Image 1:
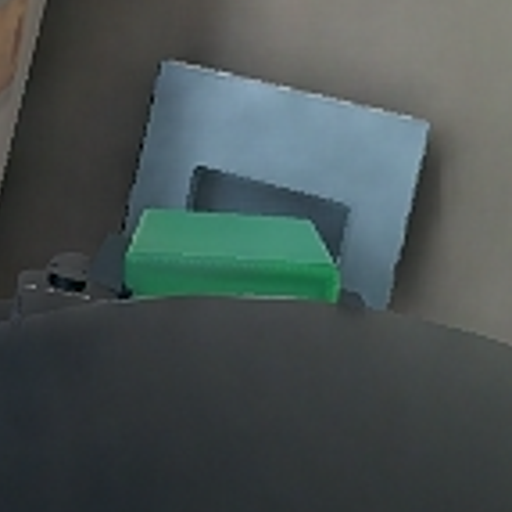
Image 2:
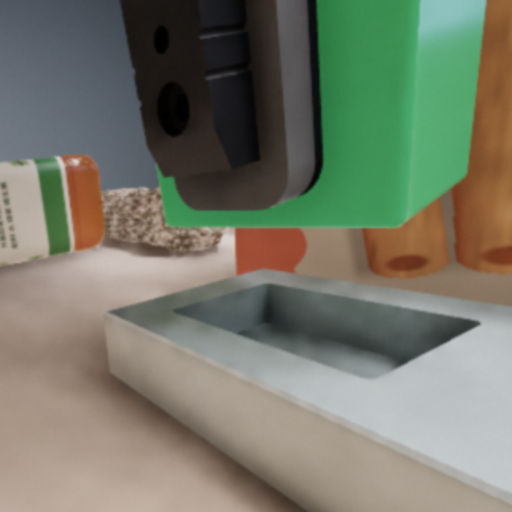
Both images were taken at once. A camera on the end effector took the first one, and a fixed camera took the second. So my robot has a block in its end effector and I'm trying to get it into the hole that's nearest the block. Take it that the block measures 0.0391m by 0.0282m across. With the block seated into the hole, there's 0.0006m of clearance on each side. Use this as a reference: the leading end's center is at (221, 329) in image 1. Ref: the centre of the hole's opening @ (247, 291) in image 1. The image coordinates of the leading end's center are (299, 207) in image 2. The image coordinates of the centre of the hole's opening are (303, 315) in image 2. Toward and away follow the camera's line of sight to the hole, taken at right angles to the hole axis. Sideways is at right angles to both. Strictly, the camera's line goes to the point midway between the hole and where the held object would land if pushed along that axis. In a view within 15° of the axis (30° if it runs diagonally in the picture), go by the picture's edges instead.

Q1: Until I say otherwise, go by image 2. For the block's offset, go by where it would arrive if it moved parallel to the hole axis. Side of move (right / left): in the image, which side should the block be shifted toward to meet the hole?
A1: Right

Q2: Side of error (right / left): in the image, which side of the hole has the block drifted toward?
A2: Left

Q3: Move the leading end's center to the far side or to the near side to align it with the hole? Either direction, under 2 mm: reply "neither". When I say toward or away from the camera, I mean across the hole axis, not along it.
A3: near side

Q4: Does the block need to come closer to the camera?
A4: Yes.

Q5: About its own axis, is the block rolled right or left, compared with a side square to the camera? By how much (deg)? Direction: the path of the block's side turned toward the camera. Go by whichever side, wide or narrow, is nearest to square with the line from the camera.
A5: left, 27 degrees

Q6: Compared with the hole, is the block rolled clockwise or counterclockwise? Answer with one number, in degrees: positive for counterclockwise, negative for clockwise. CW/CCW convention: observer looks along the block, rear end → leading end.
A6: +10

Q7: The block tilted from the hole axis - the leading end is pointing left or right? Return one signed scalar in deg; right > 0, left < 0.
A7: +4

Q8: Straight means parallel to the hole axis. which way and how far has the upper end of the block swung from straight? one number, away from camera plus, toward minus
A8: -6°
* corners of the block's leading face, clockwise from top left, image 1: (143, 206), (313, 216), (300, 451), (132, 440)
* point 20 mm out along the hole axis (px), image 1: (235, 316)
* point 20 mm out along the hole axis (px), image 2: (308, 202)
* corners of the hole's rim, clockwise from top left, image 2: (169, 310), (267, 281), (484, 322), (373, 382)
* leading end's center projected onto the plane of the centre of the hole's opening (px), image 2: (295, 309)
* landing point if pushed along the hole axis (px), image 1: (234, 304)

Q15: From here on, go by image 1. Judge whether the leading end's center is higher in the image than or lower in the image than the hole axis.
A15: lower

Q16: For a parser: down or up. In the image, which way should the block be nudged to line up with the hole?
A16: up
